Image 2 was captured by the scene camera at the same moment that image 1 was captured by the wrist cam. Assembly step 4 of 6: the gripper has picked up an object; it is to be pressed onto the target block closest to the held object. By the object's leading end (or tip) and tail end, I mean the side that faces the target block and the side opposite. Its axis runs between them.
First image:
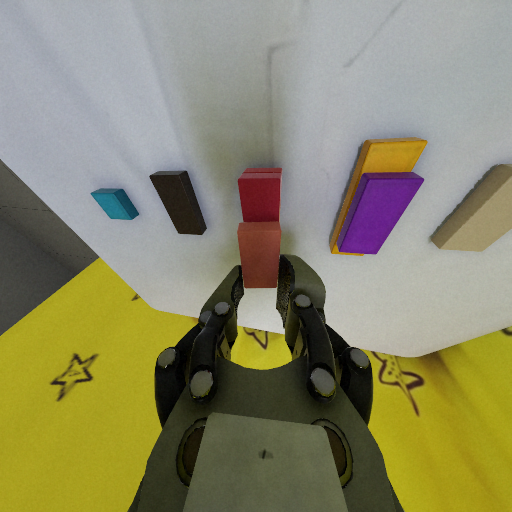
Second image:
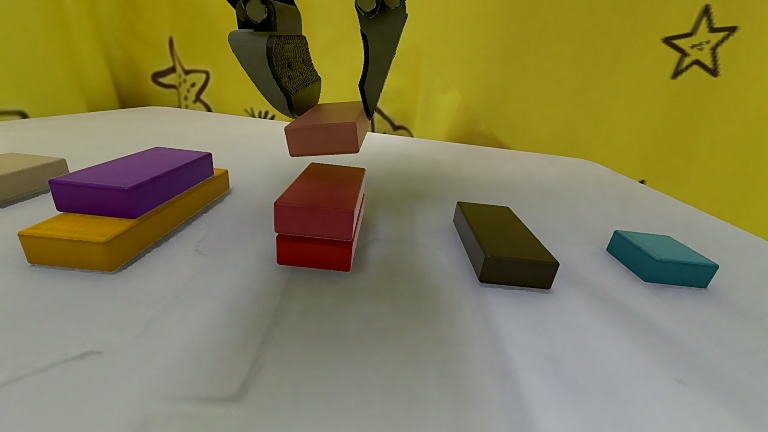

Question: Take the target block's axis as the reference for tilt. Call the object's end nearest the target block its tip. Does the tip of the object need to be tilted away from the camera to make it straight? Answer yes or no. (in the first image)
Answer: no
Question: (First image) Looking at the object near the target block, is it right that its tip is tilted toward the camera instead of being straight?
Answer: No
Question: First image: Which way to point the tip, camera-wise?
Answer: Toward the camera.
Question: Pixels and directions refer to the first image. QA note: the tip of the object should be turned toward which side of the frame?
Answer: Right
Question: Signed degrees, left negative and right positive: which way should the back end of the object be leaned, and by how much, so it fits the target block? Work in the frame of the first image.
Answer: -8.9°
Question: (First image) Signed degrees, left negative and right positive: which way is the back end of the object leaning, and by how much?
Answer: +8.9°
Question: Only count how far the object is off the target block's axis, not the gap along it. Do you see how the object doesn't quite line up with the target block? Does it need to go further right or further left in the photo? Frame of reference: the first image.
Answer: It needs to go further left.
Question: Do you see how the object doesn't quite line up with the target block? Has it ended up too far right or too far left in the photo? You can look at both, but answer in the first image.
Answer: It's ended up too far right.
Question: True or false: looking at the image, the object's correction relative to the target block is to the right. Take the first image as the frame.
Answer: False
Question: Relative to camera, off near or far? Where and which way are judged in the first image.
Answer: Far
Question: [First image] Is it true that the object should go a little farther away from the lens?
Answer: No
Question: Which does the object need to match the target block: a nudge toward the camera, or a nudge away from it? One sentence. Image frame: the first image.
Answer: It needs a nudge toward the camera.
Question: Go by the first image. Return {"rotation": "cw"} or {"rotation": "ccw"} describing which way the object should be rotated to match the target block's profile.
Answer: {"rotation": "ccw"}
